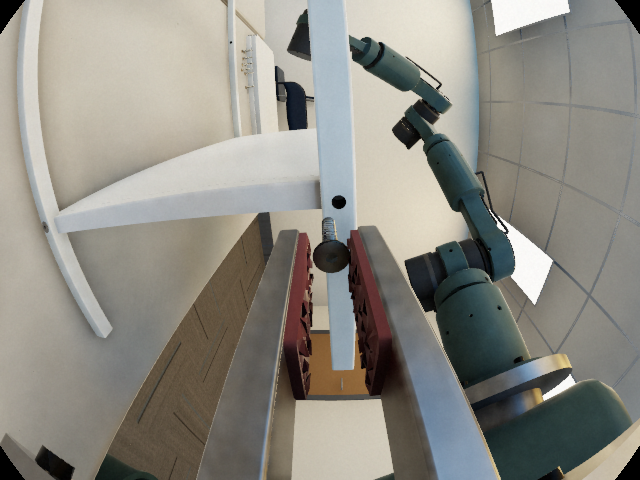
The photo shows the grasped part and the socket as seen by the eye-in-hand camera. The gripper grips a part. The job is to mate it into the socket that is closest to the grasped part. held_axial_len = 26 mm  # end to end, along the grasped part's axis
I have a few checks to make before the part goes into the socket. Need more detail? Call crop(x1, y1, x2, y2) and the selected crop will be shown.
crop(290, 160, 390, 260)
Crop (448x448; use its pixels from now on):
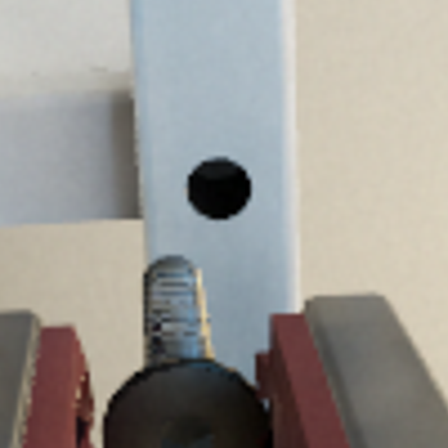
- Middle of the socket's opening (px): (218, 189)
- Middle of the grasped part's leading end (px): (171, 280)
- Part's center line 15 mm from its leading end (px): (179, 361)
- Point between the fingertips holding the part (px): (176, 434)
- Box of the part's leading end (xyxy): [142, 253, 200, 308]
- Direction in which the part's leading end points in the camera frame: [-0.01, -0.43, 0.90]
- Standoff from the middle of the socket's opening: 20.5 mm
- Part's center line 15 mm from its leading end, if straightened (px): (166, 367)
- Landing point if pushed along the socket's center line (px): (175, 196)
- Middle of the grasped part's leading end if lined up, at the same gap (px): (223, 272)
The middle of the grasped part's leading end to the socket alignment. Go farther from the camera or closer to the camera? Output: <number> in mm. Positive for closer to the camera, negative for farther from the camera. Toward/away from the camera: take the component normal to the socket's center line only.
0.7
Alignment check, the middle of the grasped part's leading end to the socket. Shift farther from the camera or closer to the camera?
Closer
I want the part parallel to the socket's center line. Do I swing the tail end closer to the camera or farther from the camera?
Farther
